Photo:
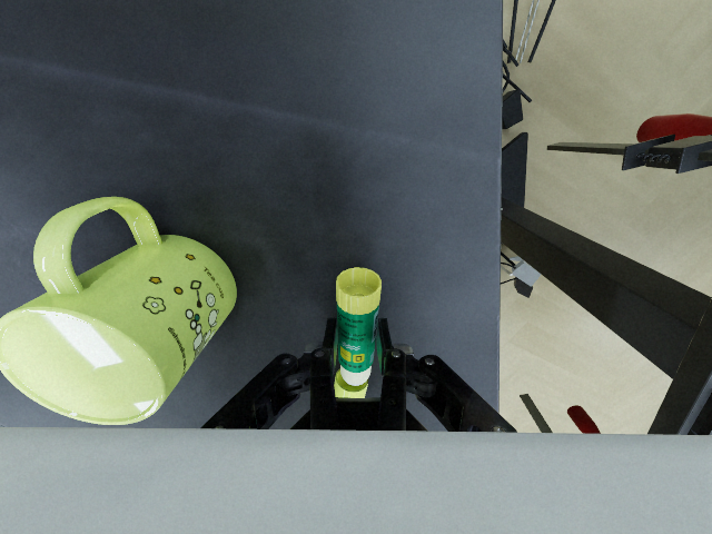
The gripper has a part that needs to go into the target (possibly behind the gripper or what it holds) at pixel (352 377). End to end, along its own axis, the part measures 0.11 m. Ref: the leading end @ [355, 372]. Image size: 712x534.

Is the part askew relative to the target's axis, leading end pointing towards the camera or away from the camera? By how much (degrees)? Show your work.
If it were straight, the part would be seen about 43° from end-on
It's seen about 31° from end-on
Its rear end leans 43 - 31 = 12° towards the camera, so its leading end points away from the camera
Answer: 12 degrees away

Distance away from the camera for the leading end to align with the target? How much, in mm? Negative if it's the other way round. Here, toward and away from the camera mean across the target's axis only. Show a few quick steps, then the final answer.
Leading end at [355, 372], target at [352, 377]
Gap along the axis ≈ 8.5 mm
Pushed straight in, it lands at [354, 379]
Its miss has a component of 1.1 px towards the camera
Scale that way ≈ 0.87 px/mm
Offset = 1.1 / 0.87 = 1.3 mm
Answer: 1.3

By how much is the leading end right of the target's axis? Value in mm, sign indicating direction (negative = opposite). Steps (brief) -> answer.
Leading end at [355, 372], target at [352, 377]
Gap along the axis ≈ 8.5 mm
Pushed straight in, it lands at [354, 379]
Its miss has a component of 2.4 px right
Scale that way ≈ 1.09 px/mm
Offset = 2.4 / 1.09 = 2.2 mm
Answer: 2.2

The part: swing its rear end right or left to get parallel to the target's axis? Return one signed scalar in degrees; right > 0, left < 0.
5

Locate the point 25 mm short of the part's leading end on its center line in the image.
[356, 356]

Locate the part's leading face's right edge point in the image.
[369, 375]

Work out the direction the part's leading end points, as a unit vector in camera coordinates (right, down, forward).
[-0.02, 0.79, 0.61]

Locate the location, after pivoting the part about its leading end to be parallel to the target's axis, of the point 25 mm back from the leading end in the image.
[359, 352]
